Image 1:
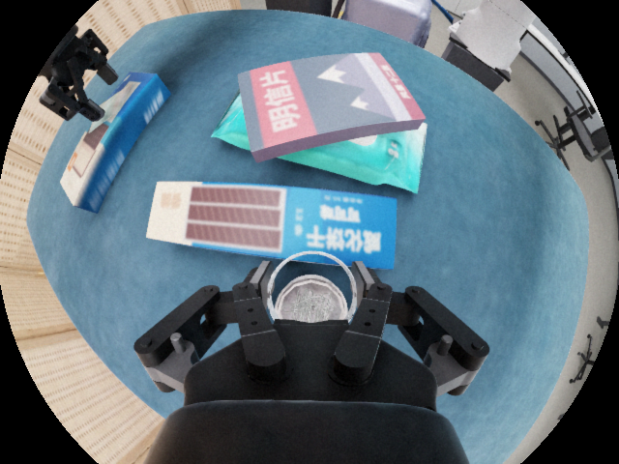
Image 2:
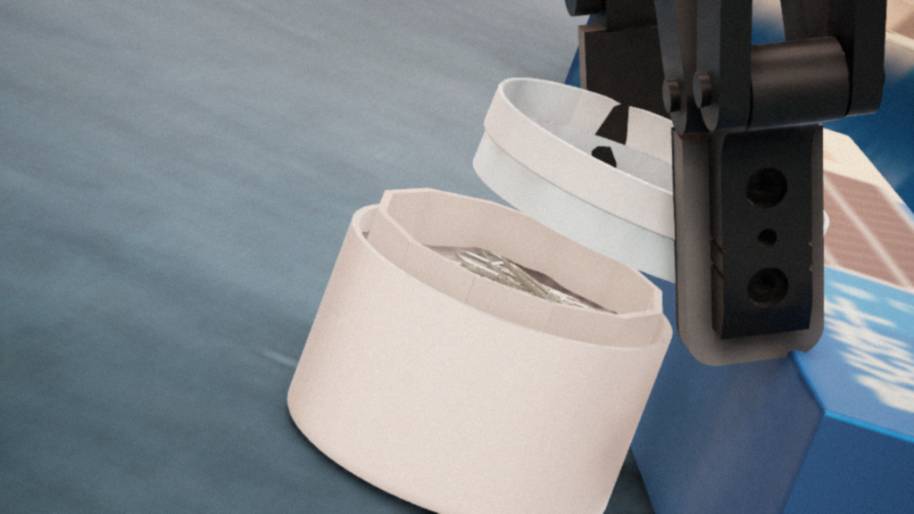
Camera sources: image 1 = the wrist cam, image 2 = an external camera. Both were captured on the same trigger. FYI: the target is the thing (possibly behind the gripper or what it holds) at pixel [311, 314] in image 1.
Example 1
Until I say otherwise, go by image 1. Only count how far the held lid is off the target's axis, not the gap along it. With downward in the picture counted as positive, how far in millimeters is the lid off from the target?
-16.2 mm
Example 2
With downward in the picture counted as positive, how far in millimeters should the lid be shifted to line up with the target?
+16.2 mm
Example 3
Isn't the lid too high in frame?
Yes
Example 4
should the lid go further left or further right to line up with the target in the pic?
further left
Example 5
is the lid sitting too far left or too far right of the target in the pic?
too far right
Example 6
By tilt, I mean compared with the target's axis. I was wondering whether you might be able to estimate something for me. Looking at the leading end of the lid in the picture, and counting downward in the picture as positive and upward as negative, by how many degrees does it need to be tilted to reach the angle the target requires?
-2.2°
